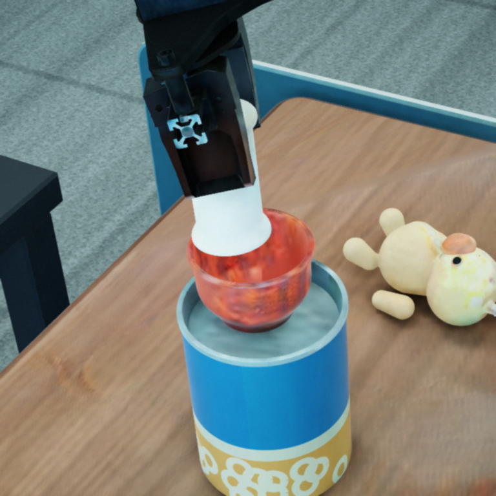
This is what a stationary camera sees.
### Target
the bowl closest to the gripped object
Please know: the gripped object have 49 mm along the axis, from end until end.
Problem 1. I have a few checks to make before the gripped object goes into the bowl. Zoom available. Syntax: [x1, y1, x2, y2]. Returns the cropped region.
[70, 50, 350, 330]
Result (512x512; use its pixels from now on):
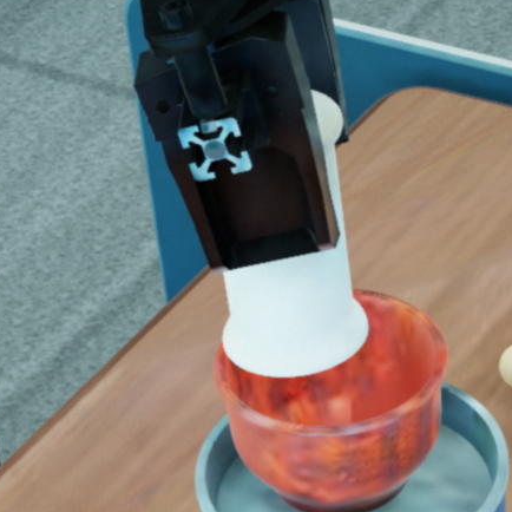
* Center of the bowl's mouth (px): (329, 356)
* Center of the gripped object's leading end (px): (295, 335)
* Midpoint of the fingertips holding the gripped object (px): (291, 199)
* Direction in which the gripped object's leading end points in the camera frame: [0.11, 0.82, 0.56]
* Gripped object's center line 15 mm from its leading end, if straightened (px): (289, 275)
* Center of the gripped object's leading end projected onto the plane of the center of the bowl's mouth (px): (297, 347)
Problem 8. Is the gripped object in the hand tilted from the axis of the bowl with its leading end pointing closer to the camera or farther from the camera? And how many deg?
Closer, 4 degrees
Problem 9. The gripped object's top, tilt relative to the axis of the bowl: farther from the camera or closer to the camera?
Farther
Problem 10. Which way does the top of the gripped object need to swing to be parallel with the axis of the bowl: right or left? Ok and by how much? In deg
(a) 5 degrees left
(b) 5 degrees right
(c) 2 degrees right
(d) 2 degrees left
c
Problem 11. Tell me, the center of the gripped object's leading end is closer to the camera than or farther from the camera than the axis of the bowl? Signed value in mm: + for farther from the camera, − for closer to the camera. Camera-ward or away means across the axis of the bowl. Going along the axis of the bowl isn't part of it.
4
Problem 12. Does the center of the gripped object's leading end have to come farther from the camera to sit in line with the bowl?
No
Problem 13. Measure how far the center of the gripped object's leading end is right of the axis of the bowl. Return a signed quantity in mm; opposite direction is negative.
-6
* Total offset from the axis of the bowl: 8 mm
